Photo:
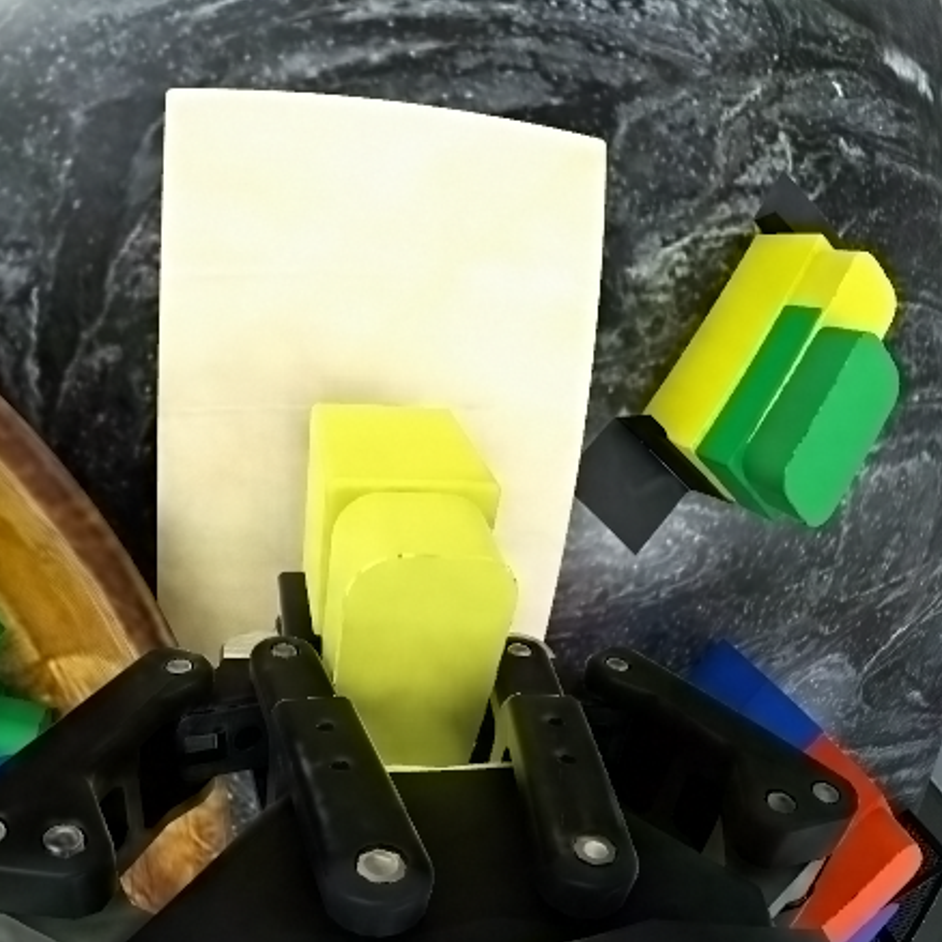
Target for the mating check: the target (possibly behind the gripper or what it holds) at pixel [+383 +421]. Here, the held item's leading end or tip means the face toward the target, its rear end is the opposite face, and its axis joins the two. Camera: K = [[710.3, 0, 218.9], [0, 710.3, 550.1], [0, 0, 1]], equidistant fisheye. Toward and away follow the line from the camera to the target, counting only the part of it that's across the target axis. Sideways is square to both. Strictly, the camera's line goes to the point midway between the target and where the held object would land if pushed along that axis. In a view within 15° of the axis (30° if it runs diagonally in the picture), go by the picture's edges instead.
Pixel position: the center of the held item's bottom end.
(364, 587)

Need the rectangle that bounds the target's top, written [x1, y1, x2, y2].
[155, 87, 606, 702]

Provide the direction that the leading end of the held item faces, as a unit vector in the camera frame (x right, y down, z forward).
[0.05, -0.52, 0.85]

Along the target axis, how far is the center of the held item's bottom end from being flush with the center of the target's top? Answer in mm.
Hard to tell when looking along the axis: about 0 to 16 mm. A look from the side would settle it.

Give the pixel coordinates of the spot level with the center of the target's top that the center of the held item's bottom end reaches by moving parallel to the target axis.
(358, 571)

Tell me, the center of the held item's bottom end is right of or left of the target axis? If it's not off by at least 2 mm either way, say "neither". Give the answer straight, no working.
Left

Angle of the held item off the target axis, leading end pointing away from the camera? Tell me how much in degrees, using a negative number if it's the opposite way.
-9

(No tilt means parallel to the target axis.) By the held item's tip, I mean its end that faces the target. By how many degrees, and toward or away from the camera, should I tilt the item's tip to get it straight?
9 degrees, away from the camera.

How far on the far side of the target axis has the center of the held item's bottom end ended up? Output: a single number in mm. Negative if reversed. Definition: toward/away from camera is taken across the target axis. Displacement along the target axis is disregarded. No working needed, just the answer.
32

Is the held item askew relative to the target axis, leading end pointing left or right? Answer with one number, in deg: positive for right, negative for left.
6

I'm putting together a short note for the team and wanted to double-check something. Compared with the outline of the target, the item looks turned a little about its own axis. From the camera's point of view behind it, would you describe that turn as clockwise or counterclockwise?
Counterclockwise

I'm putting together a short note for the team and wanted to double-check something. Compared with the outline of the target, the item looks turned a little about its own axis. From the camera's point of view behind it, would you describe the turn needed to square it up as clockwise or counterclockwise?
Clockwise

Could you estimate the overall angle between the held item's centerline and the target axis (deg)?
11 deg
